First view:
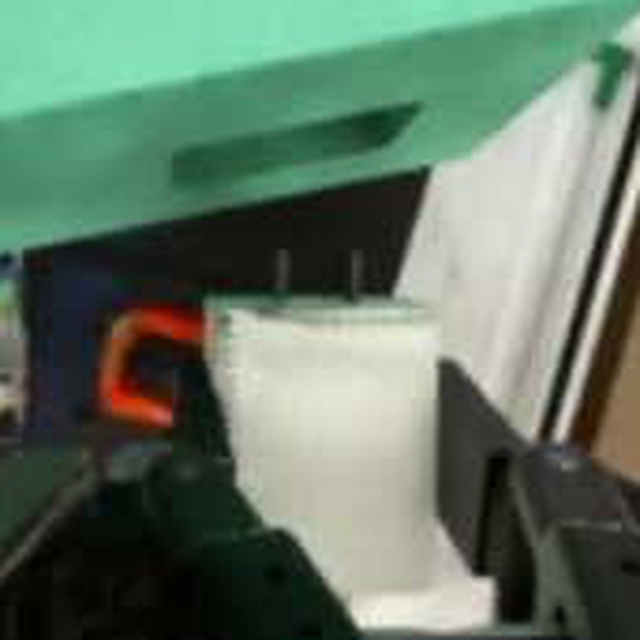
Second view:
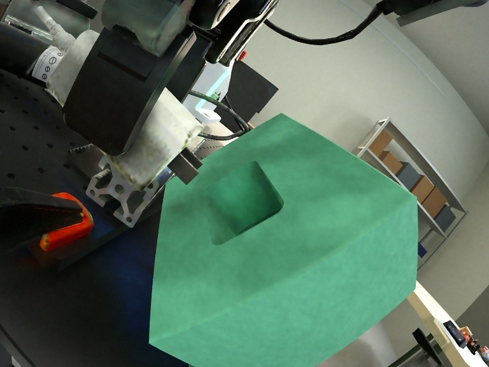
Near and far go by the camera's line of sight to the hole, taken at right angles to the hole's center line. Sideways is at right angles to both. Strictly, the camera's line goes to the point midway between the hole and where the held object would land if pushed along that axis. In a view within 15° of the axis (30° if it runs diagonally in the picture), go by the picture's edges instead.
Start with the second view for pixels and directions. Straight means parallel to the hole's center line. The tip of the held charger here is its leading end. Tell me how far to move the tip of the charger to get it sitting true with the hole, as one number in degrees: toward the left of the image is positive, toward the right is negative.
10°
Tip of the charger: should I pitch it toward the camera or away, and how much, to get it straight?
Away, 14°
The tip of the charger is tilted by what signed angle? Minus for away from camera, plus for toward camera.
+14°
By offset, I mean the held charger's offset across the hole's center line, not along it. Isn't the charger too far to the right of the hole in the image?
No
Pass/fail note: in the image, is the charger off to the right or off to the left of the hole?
Off to the left
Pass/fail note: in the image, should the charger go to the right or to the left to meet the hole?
To the right
